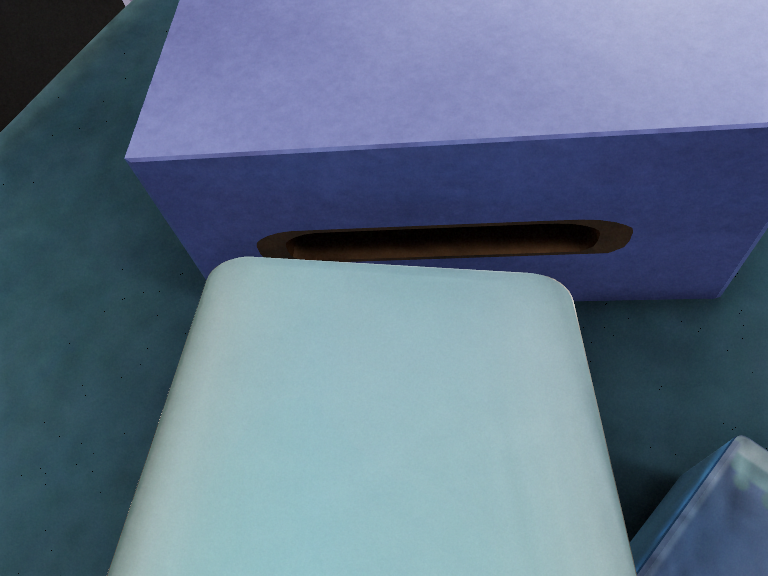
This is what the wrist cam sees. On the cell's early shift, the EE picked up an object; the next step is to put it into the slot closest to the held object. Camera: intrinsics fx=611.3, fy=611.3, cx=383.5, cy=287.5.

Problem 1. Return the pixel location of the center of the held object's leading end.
[389, 270]
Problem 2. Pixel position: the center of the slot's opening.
[438, 242]
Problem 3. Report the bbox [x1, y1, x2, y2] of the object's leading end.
[227, 252, 551, 288]
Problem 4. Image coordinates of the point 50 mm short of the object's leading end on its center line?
[382, 506]
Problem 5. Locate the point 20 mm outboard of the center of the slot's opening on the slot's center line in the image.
[439, 313]
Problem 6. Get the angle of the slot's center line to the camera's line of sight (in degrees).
54°
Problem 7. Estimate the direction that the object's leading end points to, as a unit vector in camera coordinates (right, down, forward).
[0.03, -0.73, 0.69]
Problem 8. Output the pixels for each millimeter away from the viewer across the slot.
2.4
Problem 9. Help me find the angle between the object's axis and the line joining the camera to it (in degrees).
45°
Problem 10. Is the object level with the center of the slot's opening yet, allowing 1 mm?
no
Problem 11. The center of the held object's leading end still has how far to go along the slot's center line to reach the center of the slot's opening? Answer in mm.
19.6 mm
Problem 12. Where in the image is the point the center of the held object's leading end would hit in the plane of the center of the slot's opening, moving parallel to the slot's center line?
[392, 196]
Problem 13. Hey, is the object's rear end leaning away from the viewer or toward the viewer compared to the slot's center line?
toward
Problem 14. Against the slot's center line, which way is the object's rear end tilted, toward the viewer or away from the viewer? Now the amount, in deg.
toward, 12°
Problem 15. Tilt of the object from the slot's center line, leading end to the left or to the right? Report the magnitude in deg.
left, 1°
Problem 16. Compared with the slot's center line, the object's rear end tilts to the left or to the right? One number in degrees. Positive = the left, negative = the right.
-1
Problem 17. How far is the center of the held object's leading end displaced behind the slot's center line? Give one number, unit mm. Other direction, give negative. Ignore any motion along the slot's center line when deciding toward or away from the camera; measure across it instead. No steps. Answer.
-17.4
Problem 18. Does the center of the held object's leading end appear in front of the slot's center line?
yes
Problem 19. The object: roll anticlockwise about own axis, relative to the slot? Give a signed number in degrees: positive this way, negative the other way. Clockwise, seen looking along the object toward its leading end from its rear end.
-9
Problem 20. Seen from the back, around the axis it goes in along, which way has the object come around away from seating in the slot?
Clockwise
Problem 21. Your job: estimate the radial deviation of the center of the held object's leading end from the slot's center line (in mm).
20.5 mm
